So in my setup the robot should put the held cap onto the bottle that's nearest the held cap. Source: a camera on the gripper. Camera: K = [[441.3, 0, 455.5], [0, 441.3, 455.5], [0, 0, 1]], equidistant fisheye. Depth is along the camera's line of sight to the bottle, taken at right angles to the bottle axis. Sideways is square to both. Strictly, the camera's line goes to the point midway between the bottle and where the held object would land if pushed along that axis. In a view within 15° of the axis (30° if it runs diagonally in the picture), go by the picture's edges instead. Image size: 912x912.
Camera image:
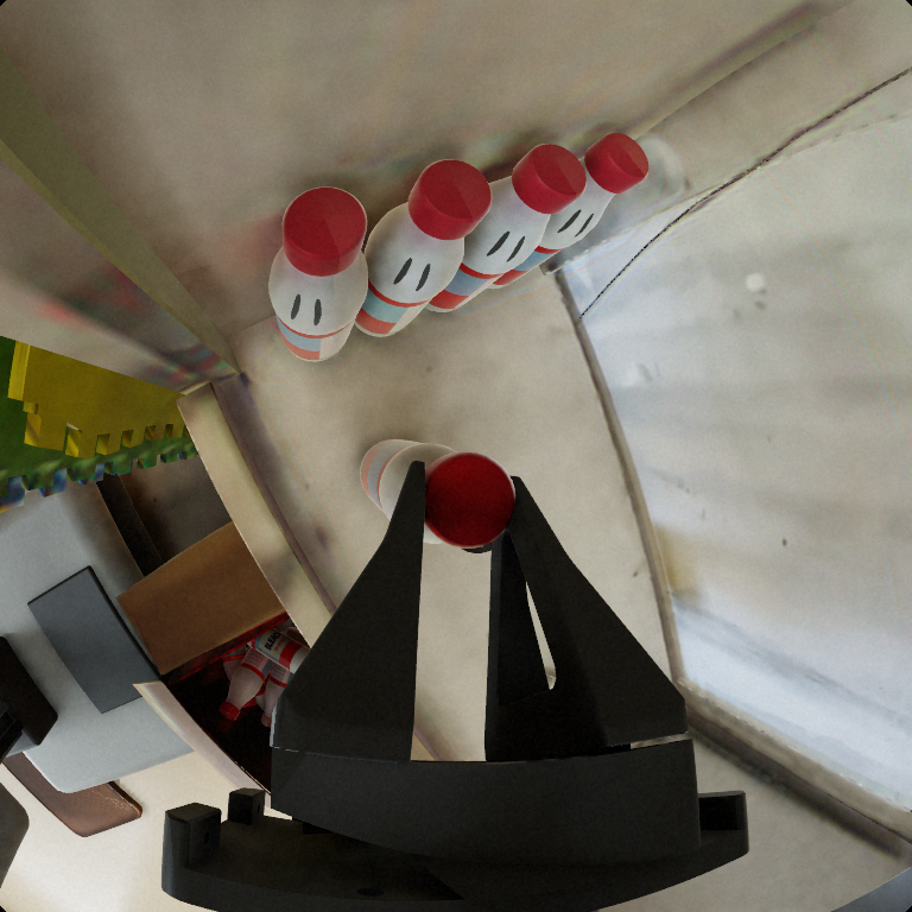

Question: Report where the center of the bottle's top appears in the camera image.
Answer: (481, 519)
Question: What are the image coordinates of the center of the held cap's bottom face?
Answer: (460, 497)
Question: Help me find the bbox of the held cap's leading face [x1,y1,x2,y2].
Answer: [416, 452, 503, 540]
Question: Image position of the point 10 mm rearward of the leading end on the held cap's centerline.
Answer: (467, 500)
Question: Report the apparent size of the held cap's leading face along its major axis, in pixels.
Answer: 89
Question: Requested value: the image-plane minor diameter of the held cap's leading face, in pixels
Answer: 87
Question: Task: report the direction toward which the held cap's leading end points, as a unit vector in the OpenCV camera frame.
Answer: [-0.17, 0.01, 0.99]
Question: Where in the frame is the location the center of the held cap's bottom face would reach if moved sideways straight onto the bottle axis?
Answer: (485, 521)
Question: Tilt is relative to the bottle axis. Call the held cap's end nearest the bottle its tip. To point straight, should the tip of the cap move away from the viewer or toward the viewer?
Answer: toward
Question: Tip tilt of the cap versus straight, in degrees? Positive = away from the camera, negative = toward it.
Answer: +10.0°
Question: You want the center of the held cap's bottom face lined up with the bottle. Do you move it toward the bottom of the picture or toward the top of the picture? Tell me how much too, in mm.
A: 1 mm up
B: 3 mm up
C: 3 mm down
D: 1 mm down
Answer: C
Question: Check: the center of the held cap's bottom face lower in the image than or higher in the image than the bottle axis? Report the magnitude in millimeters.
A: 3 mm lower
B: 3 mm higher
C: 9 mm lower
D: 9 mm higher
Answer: B
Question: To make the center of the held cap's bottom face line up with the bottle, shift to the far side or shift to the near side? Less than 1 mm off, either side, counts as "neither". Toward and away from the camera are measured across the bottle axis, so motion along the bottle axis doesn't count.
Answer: Far side
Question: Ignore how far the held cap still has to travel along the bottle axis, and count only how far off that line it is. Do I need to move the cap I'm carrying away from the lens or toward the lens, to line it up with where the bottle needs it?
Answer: I need to move it away from the lens.
